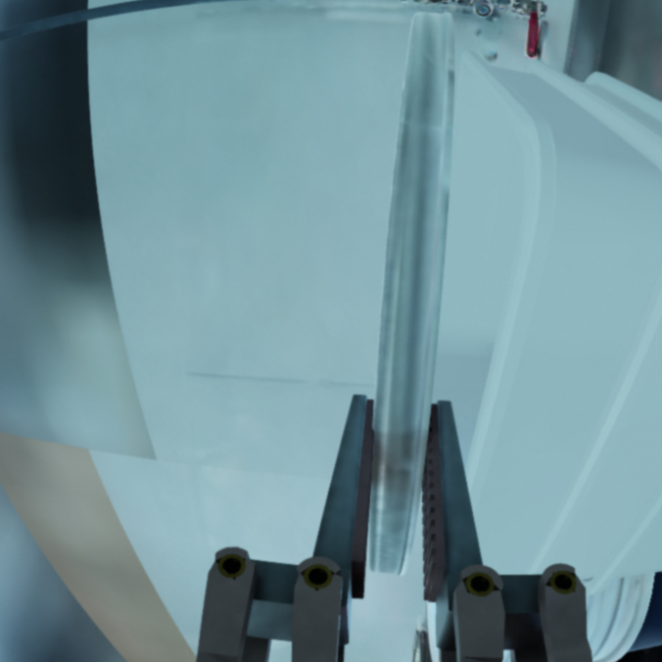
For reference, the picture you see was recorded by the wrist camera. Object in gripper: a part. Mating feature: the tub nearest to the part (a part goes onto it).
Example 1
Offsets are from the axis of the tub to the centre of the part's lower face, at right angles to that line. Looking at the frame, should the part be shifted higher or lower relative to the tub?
Lower

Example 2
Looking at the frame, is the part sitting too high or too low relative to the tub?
Too high
